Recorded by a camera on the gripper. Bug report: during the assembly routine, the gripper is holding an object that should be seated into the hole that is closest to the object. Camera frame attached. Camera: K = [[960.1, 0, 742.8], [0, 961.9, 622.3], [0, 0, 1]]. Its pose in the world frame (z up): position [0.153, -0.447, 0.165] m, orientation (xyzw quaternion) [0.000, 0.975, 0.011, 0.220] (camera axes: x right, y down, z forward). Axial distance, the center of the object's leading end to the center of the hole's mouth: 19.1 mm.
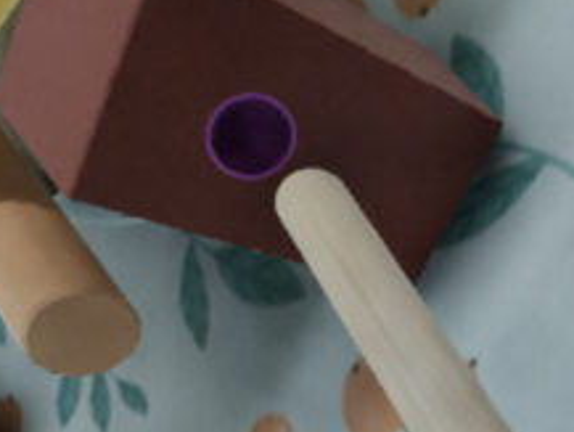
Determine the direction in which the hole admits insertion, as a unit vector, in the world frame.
[0.70, -0.71, 0.00]
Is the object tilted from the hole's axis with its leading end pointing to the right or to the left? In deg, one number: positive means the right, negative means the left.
5
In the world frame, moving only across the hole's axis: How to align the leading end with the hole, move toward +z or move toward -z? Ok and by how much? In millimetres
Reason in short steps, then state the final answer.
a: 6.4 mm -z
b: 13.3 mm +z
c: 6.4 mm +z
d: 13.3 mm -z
Move to the right ≈ -0.8 mm, along [-0.65, -0.65, -0.39]
Move further from the camera ≈ -6.6 mm, along [0.27, 0.27, -0.92]
z: -0.8 × -0.39 + -6.6 × -0.92 = 6.4 mm
So: c
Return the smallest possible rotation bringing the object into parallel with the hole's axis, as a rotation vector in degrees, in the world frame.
[-8, -7, 1]
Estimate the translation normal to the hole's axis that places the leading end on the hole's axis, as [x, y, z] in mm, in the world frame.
[-1.3, -1.3, 6.4]
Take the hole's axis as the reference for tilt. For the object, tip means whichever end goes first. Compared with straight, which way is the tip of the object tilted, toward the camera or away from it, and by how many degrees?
Away from the camera, 9°
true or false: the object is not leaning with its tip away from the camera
false
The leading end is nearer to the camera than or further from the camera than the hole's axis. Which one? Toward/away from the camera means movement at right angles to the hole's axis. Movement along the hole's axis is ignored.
further
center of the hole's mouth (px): (252, 137)
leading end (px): (312, 201)
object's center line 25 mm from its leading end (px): (349, 259)
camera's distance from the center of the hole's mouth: 28.0 cm
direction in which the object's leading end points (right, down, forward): [-0.54, -0.72, 0.44]
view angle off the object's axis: 32°
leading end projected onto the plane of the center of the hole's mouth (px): (272, 155)
